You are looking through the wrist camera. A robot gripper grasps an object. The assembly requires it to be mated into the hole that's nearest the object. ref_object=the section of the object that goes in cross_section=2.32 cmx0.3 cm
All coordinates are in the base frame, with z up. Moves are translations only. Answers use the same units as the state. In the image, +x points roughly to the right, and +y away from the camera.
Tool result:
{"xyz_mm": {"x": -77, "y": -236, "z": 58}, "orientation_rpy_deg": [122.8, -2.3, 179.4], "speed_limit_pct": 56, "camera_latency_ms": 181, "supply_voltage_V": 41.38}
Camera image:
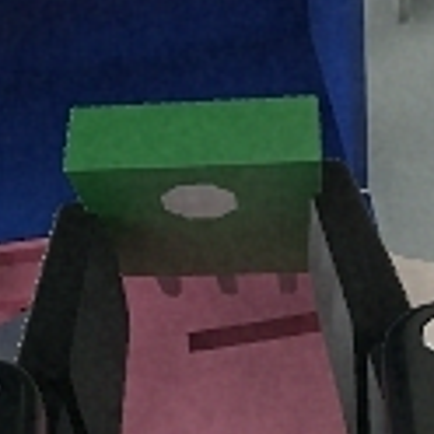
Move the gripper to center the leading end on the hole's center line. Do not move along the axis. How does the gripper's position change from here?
{"x": 3, "y": -6, "z": 0}

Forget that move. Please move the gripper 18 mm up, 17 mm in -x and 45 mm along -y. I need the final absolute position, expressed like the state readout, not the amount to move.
{"x": -94, "y": -281, "z": 76}
